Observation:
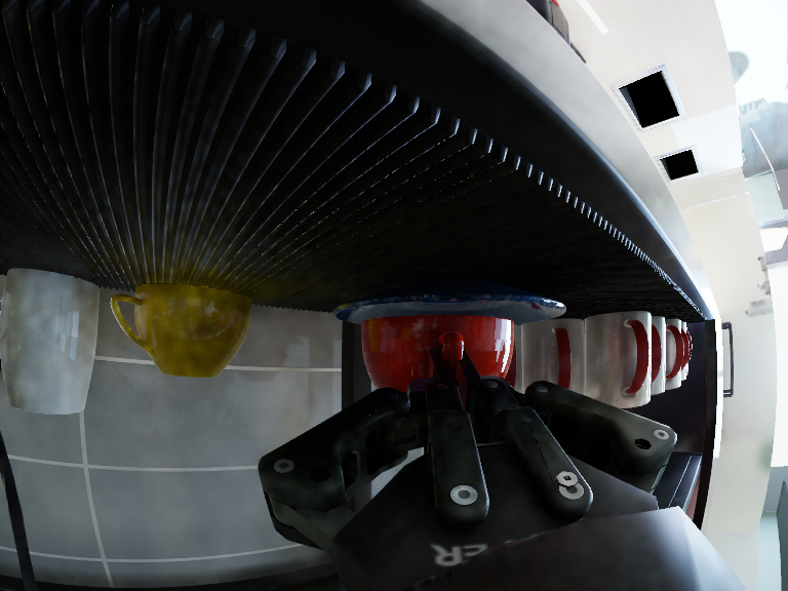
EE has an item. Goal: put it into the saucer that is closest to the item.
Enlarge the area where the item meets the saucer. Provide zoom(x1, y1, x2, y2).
zoom(260, 130, 690, 560)
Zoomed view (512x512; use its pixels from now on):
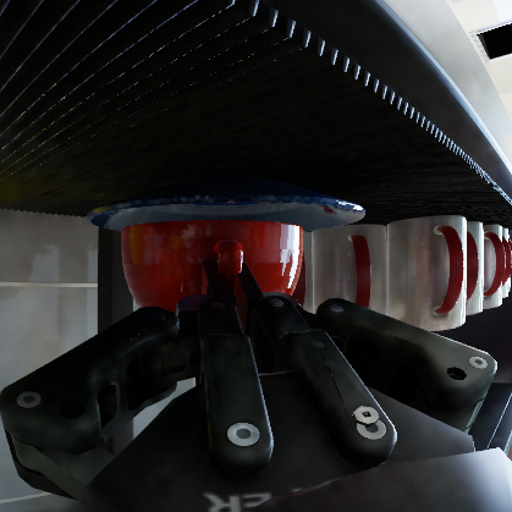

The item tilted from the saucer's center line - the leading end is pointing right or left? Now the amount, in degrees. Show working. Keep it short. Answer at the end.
Leading end at (212, 229)
10 mm back along its center line: (212, 248)
If it were straight, that would be at (212, 248)
The difference has a component of 0.4 px left
At about 1.92 px/mm, that's 0.4 / 1.92 = 0.2 mm
Its tail end leans asin(0.2 / 10) = 1° that way, so its leading end points right
=> 1° right

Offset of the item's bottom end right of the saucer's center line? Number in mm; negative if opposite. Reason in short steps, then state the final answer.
Leading end at (212, 229), saucer at (222, 222)
Gap along the axis ≈ 3.4 mm
Pushed straight in, it lands at (212, 222)
Its miss has a component of 10.4 px left
Scale that way ≈ 1.91 px/mm
Offset = 10.4 / 1.91 = 5.4 mm
=> -5.4

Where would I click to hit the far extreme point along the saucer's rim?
(221, 233)

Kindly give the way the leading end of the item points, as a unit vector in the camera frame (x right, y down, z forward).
[0.01, -0.99, 0.17]

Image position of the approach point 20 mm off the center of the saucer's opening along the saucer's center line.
(223, 260)
